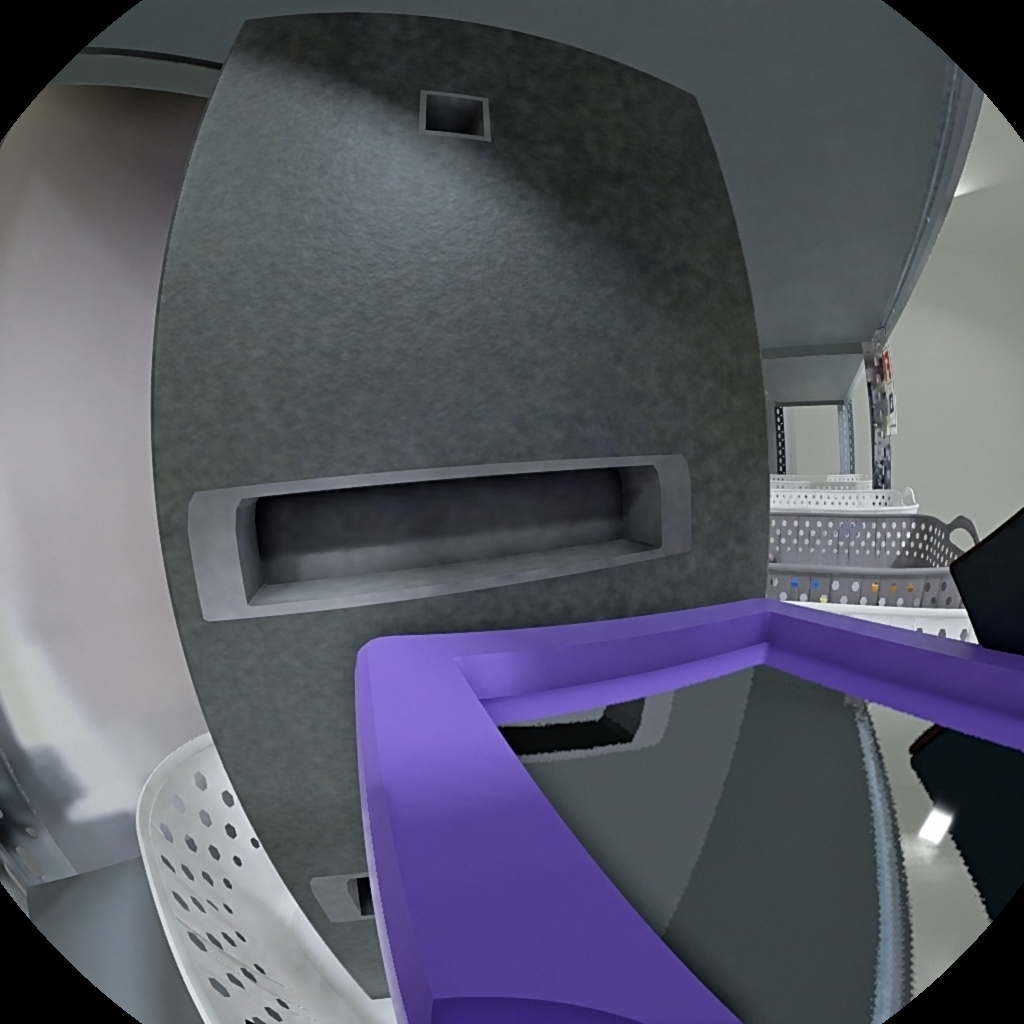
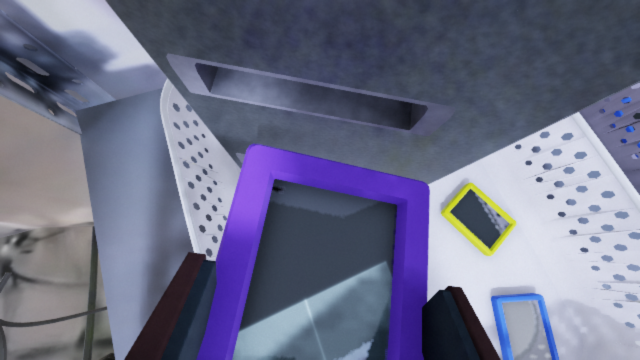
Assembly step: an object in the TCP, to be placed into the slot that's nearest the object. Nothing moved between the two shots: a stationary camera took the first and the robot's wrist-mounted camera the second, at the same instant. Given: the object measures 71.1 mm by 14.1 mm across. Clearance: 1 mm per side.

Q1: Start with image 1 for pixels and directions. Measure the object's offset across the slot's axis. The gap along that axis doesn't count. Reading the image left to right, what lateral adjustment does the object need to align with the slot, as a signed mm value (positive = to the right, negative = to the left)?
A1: -16 mm
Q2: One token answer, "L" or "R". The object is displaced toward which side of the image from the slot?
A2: R
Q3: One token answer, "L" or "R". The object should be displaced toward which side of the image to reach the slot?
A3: L
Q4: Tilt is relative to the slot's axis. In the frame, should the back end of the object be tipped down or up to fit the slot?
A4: down
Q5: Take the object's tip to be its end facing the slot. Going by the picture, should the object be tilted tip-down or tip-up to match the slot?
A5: tip-up
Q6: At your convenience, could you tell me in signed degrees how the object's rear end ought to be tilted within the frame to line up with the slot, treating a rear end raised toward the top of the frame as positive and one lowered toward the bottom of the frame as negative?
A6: -3°
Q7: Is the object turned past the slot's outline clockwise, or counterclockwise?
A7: clockwise
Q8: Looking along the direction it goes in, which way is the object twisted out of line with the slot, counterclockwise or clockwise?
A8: It's twisted 7° clockwise out of line.
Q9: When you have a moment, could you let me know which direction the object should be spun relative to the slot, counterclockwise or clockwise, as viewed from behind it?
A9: Counterclockwise
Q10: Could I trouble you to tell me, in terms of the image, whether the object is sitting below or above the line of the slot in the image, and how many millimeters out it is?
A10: Below, 19 mm
